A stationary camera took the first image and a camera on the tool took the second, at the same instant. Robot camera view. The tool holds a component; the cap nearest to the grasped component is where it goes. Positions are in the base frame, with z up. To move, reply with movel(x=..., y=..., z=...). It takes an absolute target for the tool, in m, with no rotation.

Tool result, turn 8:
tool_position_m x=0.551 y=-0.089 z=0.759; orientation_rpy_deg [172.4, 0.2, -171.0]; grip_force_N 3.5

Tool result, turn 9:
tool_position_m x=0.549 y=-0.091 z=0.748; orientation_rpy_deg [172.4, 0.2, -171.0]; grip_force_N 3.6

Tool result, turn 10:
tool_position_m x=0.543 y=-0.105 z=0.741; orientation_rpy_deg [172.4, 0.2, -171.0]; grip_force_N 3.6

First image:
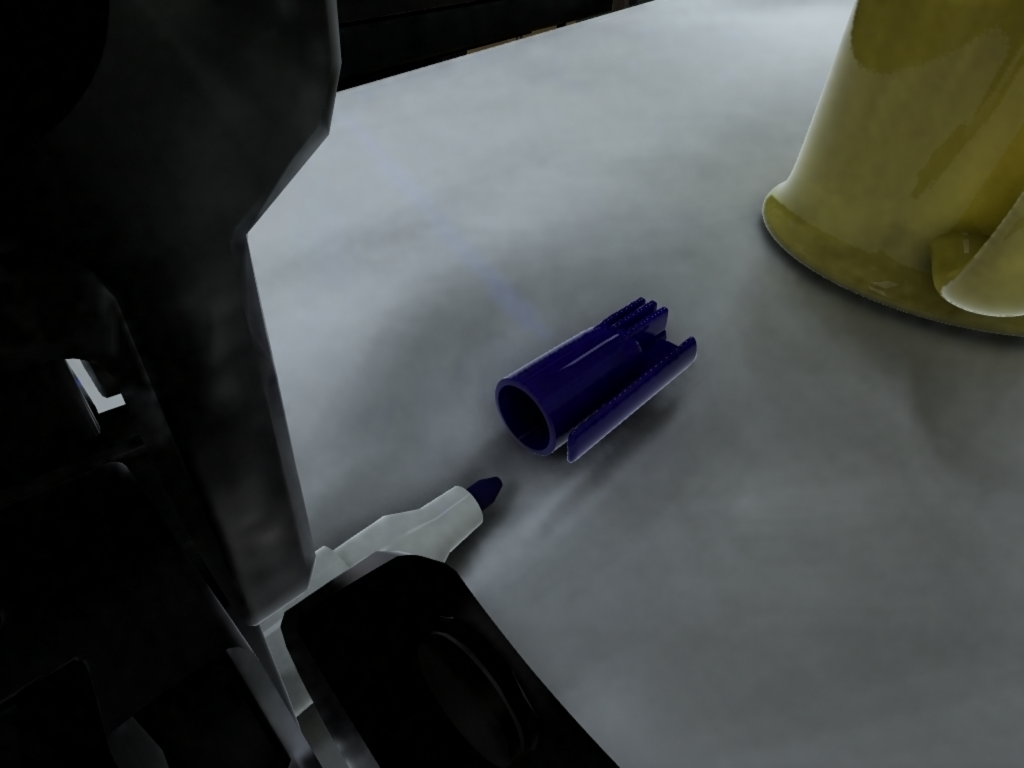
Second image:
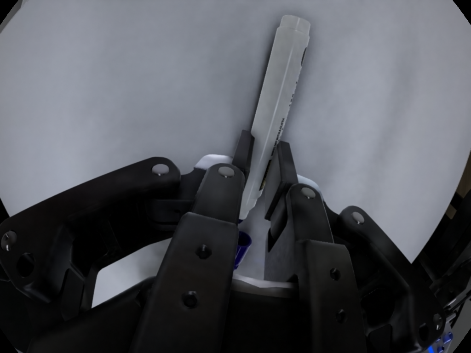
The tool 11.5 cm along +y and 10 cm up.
movel(x=0.543, y=0.010, z=0.841)
